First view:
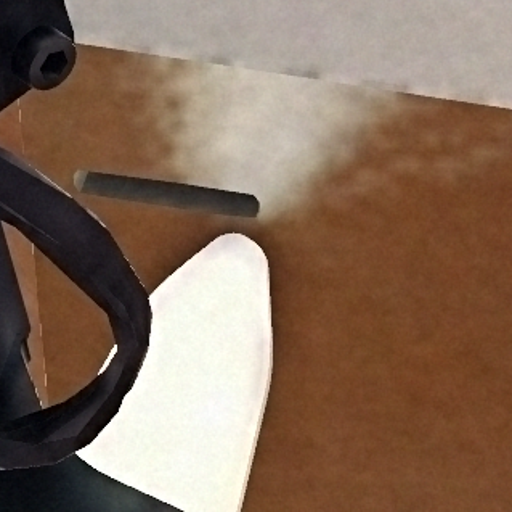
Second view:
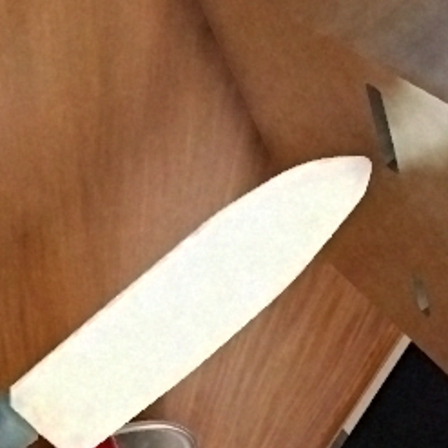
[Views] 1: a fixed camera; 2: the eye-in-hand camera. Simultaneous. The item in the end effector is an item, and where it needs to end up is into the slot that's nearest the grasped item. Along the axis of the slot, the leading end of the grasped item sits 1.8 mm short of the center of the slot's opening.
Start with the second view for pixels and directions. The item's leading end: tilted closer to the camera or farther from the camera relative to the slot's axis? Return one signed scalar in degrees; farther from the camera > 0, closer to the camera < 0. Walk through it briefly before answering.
If it were straight, the item would be seen about 74° from end-on
It's seen about 73° from end-on
Its tail end leans 74 - 73 = 1° closer to the camera, so its leading end points farther from the camera
=> 1

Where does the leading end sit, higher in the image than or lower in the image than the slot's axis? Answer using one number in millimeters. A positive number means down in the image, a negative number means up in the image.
2.7

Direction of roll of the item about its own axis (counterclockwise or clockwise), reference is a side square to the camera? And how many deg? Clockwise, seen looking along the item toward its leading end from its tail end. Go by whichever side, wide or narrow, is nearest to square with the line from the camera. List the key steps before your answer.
Across its leading end, its midline runs from (364, 150) to (375, 172)
Square to the camera, that would run from (360, 150) to (379, 172)
So it's rolled about 31° clockwise
=> Clockwise, 31 deg

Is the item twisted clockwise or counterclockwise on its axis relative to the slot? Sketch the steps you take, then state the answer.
Across its leading end, its midline runs from (364, 150) to (375, 172)
Matched to the slot, that would run from (367, 152) to (372, 170)
So it's rolled about 21° counterclockwise
=> Counterclockwise

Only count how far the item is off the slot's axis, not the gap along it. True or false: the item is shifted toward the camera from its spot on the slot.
False

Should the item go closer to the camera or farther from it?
Closer

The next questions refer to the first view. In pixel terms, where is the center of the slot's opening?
(166, 193)

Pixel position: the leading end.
(235, 235)

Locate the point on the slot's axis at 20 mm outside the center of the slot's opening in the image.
(117, 323)

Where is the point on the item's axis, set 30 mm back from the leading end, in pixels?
(160, 432)

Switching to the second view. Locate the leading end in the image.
(370, 161)

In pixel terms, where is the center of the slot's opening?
(383, 131)

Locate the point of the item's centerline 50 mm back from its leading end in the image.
(148, 330)

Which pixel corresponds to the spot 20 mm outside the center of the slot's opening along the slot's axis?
(278, 212)

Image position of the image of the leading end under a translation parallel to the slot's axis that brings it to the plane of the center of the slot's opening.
(379, 154)

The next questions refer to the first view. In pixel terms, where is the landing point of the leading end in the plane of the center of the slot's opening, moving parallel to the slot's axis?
(239, 223)
